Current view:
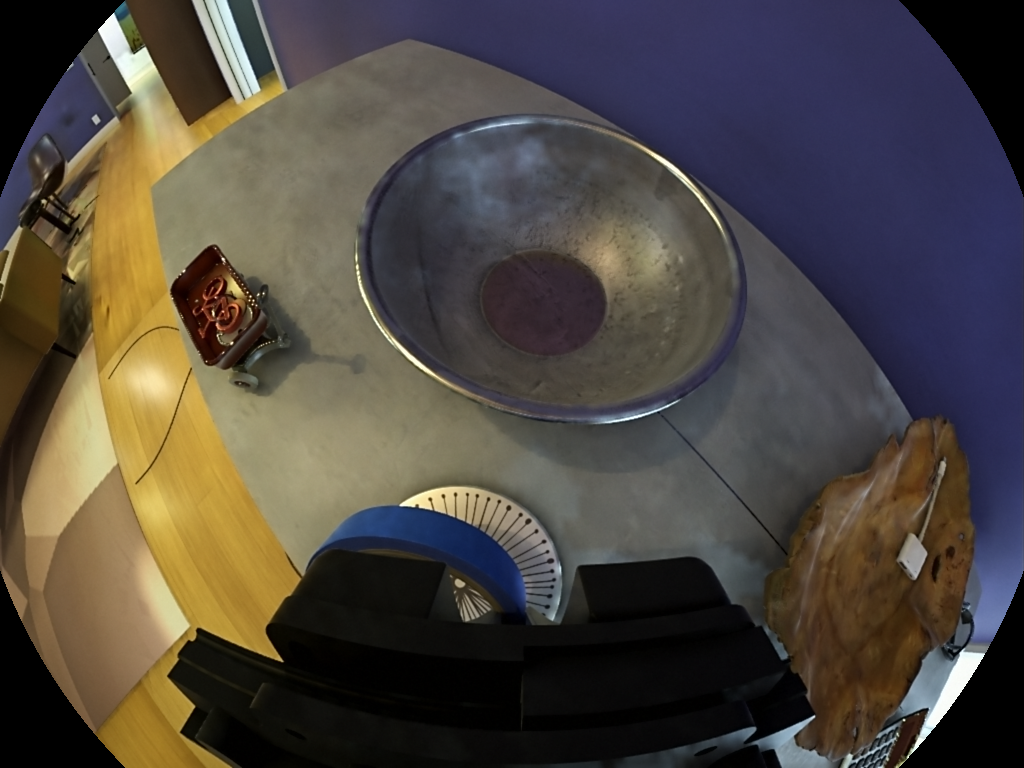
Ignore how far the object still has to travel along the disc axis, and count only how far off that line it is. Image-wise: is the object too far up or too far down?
Too far down

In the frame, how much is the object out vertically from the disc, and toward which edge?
2.4 mm, toward the bottom edge

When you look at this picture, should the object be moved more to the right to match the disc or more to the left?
right

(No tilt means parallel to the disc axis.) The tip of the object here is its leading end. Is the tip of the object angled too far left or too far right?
Too far right

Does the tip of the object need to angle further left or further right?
Further left

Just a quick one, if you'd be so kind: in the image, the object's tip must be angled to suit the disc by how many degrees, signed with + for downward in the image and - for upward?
+28°

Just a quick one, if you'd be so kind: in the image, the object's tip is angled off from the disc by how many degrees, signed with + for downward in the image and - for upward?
-28°

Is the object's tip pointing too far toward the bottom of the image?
No
